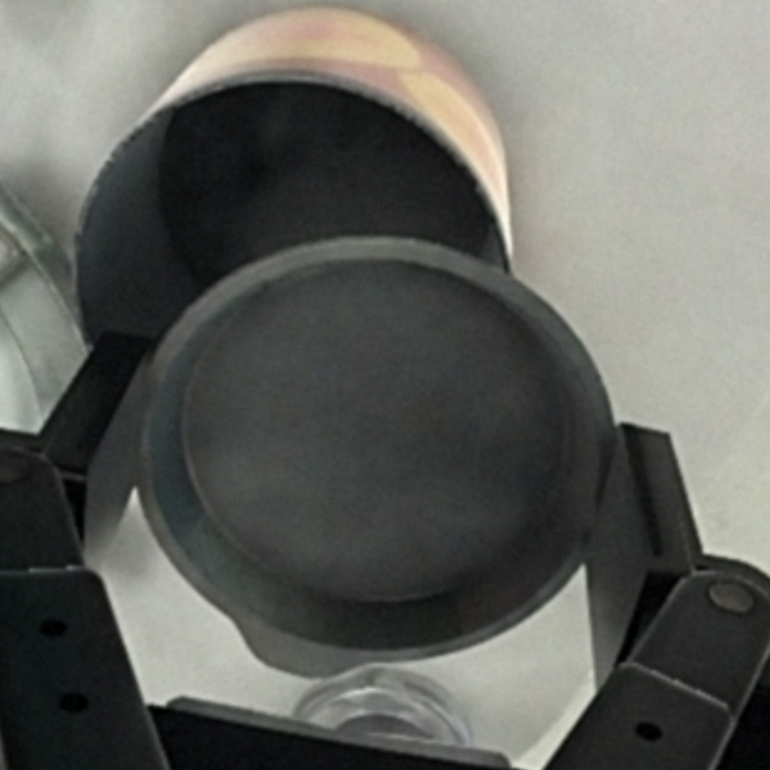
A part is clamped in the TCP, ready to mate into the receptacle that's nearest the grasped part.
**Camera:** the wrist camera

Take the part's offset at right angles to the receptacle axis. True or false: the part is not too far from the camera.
False

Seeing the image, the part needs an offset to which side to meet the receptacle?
The left
